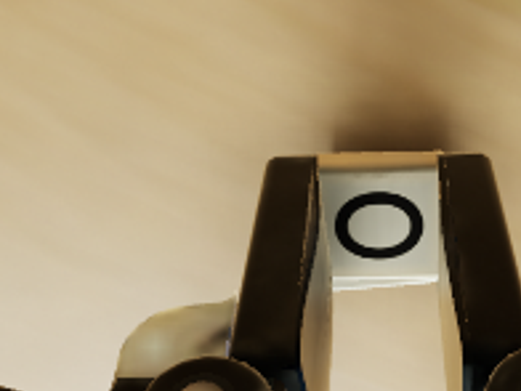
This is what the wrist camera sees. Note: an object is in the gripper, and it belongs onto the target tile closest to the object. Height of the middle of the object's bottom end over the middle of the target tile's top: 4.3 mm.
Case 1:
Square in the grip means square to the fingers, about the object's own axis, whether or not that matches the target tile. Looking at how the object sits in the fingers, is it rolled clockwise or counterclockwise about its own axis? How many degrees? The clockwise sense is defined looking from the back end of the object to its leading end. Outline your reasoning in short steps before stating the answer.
Across its leading end, its midline runs from [310, 210] to [448, 208]
Square in the fingers, that would run from [310, 211] to [448, 207]
So it's rolled about 1° clockwise
=> Clockwise, 1 degree
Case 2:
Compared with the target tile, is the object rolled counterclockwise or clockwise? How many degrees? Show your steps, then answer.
Across its leading end, its midline runs from [310, 210] to [448, 208]
Matched to the target tile, that would run from [311, 215] to [448, 203]
So it's rolled about 5° clockwise
=> Clockwise, 5 degrees
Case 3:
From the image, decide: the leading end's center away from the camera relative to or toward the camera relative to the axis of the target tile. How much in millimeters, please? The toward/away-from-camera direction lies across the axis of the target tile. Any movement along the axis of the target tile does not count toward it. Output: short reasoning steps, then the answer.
Leading end at [379, 209], target tile at [379, 240]
Gap along the axis ≈ 4.3 mm
Pushed straight on, it lands at [378, 192]
Its miss has a component of 48.5 px toward the camera
Scale that way ≈ 5.71 px/mm
Offset = 48.5 / 5.71 = 8.5 mm
=> Toward, 8.5 mm
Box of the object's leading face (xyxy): [306, 148, 450, 265]
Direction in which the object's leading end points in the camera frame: [-0.02, -0.49, 0.87]
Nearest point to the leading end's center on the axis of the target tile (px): [380, 258]
